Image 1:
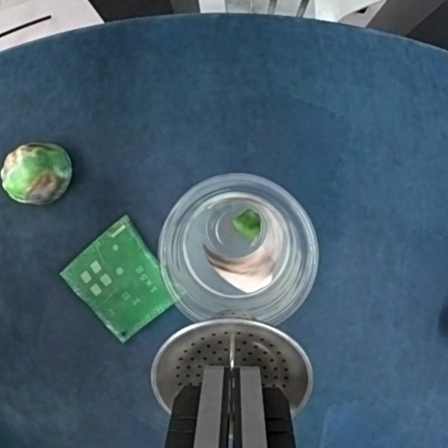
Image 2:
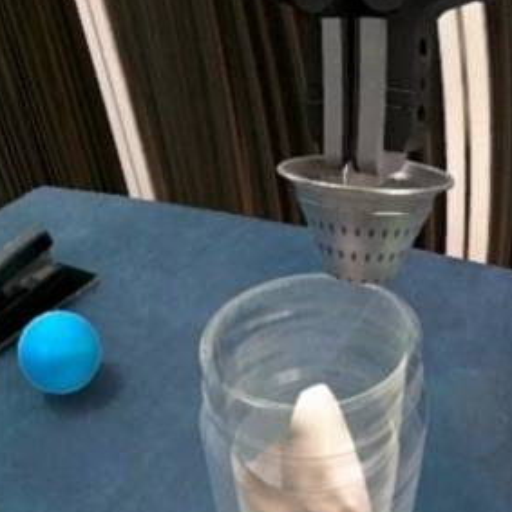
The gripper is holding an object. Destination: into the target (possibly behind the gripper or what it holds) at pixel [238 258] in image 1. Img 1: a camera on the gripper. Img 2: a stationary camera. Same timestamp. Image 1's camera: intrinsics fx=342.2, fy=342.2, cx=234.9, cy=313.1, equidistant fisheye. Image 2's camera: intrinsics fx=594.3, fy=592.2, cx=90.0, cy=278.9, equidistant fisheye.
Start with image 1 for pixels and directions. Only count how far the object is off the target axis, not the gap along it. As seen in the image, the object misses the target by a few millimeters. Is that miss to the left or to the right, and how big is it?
To the left, 1.8 mm

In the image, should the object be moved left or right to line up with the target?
Right

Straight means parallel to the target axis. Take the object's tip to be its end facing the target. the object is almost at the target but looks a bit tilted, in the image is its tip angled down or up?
its tip is angled up.

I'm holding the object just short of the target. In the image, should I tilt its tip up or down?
Down

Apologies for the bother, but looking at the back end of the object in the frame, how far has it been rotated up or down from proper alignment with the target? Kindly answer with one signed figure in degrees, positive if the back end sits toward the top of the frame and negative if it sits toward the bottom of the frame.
-14°

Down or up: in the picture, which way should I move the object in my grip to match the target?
up

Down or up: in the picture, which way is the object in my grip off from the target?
down
